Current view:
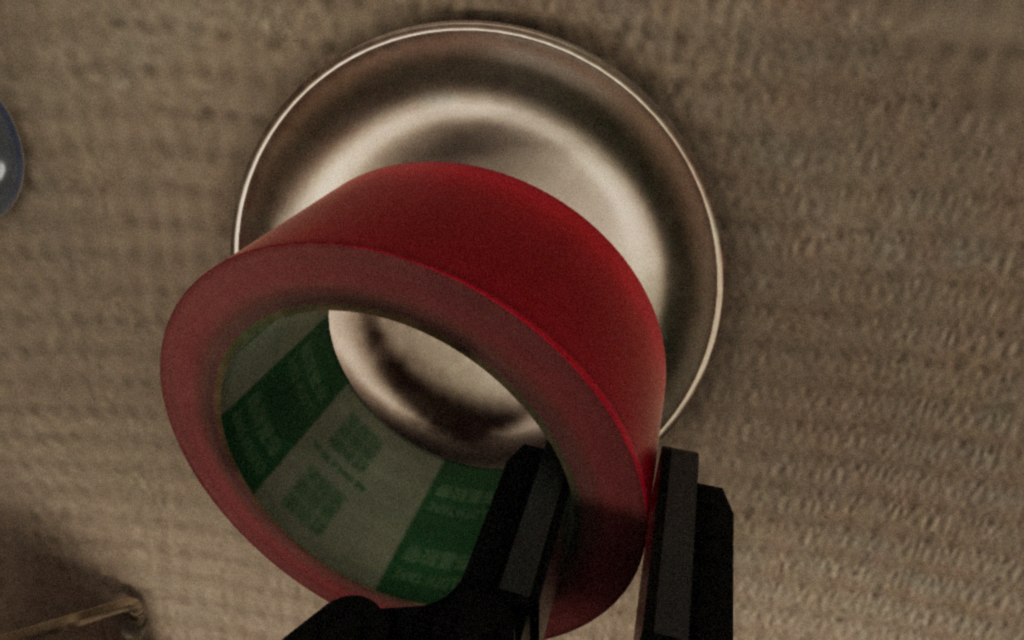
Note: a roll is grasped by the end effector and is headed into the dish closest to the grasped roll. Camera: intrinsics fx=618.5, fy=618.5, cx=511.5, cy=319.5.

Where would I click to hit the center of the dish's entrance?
(466, 295)
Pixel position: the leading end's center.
(461, 357)
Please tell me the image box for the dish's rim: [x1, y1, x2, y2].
[240, 33, 713, 501]
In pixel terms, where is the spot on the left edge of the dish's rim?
(240, 287)
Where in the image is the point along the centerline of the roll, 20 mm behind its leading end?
(430, 406)
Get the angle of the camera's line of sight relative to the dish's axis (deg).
20
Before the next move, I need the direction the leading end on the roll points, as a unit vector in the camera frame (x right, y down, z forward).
[0.28, -0.50, 0.82]
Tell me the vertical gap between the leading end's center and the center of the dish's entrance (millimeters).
18.9
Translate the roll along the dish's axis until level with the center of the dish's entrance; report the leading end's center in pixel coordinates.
(474, 333)
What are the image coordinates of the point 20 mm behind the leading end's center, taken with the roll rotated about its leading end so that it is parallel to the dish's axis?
(442, 389)
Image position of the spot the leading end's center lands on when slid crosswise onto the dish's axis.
(450, 315)
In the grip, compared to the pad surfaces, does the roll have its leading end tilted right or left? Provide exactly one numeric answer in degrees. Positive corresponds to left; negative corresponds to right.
0
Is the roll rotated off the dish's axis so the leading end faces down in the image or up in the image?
Up
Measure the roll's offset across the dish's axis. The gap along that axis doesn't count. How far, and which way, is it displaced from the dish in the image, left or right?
2.3 mm right
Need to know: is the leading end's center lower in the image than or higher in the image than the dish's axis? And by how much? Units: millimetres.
11.0 mm lower
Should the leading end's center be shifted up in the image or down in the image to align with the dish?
Up
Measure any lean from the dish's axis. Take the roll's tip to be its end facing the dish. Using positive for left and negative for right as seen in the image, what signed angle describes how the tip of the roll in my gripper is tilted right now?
-9°
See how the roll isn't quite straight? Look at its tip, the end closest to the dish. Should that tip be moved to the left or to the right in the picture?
Left
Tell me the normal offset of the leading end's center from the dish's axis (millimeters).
11.3
